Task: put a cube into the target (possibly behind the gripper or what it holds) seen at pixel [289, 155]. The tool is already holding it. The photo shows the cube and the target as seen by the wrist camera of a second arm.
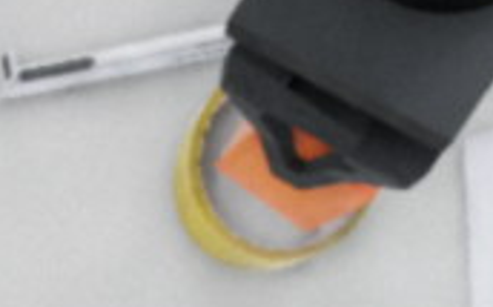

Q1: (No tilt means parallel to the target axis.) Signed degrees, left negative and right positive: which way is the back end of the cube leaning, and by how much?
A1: +6°
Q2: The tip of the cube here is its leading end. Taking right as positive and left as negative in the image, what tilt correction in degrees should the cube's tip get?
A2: 6°
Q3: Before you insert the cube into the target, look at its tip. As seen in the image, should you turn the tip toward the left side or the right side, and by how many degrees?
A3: The right side, 6 degrees
